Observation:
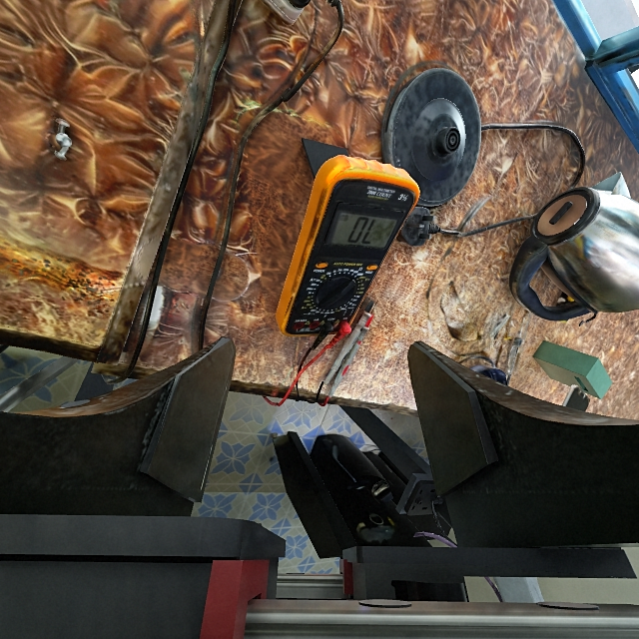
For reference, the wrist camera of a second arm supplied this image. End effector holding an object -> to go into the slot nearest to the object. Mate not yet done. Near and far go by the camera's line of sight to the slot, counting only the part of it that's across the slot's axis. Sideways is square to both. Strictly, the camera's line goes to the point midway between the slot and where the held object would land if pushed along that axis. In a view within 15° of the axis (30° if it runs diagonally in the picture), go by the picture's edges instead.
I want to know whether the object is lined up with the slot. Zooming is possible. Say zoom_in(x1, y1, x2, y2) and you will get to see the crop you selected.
zoom_in(520, 340, 620, 440)
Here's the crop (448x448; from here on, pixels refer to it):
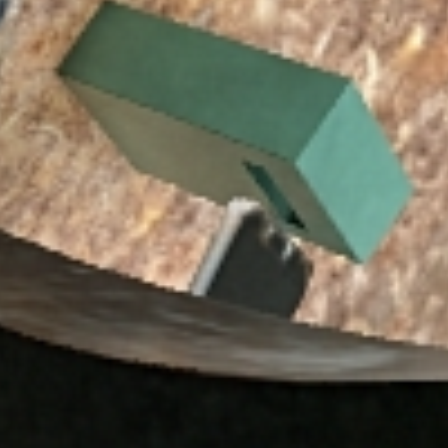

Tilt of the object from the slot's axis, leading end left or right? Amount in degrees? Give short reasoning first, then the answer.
Leading end at (276, 229)
30 mm back along its center line: (246, 291)
If it were straight, that would be at (236, 287)
The difference has a component of 9.8 px right
At about 3.12 px/mm, that's 9.8 / 3.12 = 3.1 mm
Its tail end leans asin(3.1 / 30) = 6° that way, so its leading end points left
Final answer: 6° left

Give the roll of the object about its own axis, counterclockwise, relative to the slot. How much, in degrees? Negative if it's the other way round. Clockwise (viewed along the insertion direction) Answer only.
6

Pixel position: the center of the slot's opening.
(275, 196)

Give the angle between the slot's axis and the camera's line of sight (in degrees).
76

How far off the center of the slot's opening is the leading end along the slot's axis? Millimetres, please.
18.7 mm

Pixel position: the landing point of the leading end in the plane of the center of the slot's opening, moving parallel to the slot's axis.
(301, 192)

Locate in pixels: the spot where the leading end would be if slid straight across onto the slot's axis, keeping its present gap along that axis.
(251, 231)
